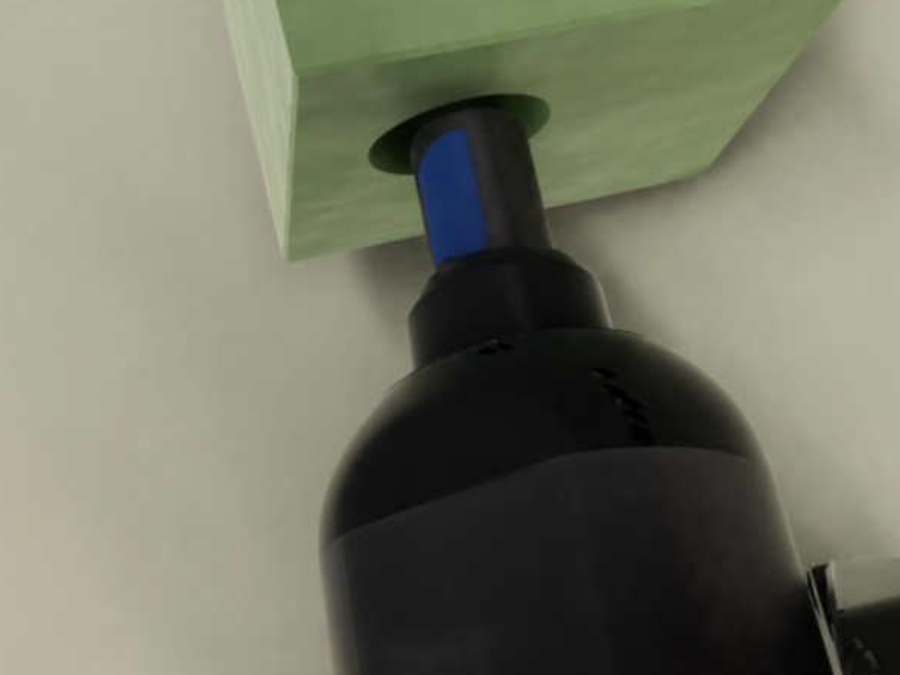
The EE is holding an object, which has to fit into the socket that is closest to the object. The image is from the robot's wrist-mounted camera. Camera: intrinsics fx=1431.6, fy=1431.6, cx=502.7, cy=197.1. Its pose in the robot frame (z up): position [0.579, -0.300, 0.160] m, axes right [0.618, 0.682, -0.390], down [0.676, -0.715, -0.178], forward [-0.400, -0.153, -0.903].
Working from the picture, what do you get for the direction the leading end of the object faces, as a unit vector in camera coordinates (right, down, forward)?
[-0.19, -0.85, 0.49]
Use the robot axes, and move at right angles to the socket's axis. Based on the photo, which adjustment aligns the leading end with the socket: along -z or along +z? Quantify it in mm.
-z, 6.0 mm
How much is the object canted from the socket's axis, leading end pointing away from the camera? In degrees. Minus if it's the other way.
+12
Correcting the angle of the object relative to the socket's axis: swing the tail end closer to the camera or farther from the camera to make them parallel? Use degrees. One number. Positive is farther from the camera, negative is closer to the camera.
+12
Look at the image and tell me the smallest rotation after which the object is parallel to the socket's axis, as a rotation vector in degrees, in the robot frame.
[5, 11, -1]
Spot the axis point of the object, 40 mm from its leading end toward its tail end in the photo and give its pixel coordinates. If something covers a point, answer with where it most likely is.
(563, 588)
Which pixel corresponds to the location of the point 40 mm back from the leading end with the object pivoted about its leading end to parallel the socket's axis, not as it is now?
(597, 595)
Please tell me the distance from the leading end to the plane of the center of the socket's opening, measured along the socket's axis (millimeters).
2.9 mm
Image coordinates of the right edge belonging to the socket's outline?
(550, 110)
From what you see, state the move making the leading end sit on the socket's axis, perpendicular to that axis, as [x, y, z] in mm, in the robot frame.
[-1.2, -2.5, -6.0]
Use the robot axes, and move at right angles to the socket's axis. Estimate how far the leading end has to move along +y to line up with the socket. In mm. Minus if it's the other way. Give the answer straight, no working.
-2.5
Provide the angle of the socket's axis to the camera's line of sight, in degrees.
70 degrees
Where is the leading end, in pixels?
(467, 139)
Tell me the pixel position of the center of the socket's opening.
(460, 136)
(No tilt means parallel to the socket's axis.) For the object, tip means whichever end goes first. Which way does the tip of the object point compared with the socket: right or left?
Right
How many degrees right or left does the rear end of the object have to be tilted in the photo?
3° right.
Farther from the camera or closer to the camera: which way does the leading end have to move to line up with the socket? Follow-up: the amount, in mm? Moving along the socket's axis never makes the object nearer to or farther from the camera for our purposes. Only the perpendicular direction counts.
Farther, 6.6 mm
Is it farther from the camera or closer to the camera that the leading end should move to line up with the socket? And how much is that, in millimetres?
Farther, 6.6 mm
